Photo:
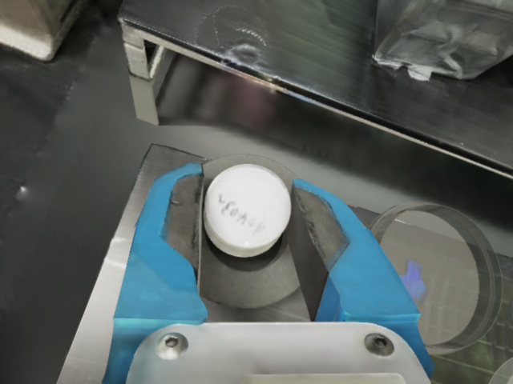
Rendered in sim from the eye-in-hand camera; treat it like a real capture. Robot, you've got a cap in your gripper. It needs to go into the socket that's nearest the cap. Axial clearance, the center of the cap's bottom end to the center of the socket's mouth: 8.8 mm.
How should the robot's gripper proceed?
Swing the cap's tail end 7° right, pivoting on its leading end. Shift the cap 3.8 mm right and 3.7 mm down in the image. Then push it straight in.
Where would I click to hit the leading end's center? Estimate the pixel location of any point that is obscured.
(244, 216)
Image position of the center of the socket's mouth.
(248, 226)
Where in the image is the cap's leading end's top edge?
(244, 177)
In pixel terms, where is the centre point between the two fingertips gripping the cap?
(246, 191)
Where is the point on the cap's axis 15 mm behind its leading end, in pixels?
(246, 209)
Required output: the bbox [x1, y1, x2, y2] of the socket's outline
[204, 184, 290, 271]
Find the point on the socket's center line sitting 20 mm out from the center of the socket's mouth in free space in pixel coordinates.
(256, 219)
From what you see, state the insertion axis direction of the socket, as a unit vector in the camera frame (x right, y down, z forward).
[-0.22, 0.25, 0.94]
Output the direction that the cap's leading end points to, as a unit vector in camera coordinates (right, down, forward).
[-0.10, 0.28, 0.96]
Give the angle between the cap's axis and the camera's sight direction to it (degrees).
13°
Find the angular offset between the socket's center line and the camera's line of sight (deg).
15°
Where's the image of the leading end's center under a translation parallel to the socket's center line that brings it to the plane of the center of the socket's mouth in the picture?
(241, 219)
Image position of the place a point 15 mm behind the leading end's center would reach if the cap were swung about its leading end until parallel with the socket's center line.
(250, 210)
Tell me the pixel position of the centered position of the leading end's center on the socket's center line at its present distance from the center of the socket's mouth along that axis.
(251, 223)
